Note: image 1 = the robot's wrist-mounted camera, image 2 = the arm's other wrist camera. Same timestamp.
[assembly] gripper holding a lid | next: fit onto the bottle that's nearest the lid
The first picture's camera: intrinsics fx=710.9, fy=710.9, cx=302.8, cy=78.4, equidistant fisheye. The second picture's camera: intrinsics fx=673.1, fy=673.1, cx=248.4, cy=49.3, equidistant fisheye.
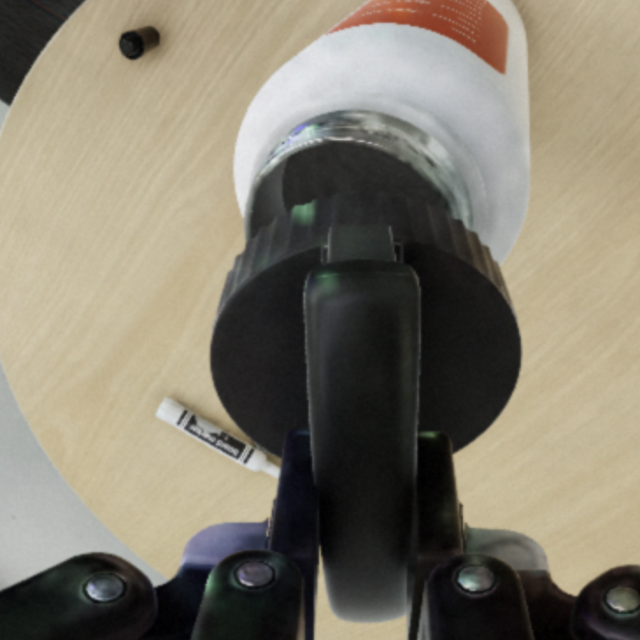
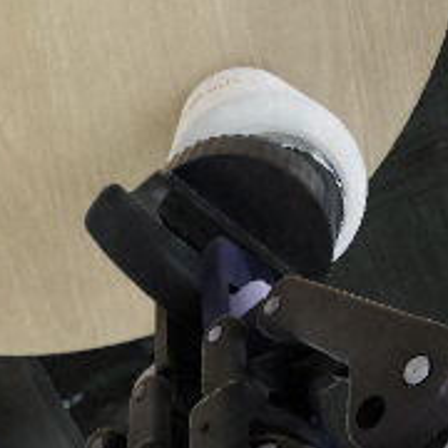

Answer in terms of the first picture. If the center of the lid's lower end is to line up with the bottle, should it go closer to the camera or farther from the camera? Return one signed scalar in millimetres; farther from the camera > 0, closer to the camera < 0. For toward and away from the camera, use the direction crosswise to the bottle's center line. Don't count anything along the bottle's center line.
-8.3

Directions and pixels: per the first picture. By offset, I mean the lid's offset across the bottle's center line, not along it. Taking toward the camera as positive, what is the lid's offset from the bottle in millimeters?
-8.3 mm

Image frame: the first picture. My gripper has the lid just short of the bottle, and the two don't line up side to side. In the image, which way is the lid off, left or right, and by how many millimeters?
Right, 11.6 mm

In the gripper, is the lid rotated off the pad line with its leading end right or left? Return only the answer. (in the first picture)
Left

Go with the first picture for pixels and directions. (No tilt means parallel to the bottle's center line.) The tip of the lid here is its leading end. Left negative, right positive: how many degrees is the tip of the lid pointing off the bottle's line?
-13°

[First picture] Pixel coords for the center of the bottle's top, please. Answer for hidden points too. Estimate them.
(347, 242)

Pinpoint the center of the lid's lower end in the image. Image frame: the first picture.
(364, 319)

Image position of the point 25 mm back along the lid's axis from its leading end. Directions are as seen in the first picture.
(365, 385)

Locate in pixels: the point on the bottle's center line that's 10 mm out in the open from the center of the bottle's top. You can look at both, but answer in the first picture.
(338, 261)

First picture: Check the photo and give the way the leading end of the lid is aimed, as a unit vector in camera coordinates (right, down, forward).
[0.07, -0.27, 0.96]

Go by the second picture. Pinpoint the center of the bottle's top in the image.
(274, 214)

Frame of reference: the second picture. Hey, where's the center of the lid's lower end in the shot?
(240, 221)

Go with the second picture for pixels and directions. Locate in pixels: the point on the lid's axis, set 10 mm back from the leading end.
(237, 234)

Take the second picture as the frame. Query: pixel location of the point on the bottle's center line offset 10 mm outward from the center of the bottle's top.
(277, 221)

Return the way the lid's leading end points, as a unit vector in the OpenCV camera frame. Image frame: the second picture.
[0.10, -0.19, 0.98]

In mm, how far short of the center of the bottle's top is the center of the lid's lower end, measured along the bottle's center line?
16.0 mm

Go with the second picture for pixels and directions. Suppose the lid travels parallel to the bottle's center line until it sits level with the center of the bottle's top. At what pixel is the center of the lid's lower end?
(238, 210)

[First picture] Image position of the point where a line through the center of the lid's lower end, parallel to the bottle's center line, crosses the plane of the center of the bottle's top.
(377, 285)

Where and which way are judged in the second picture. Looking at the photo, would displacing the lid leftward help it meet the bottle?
No

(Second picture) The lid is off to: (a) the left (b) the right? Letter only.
a
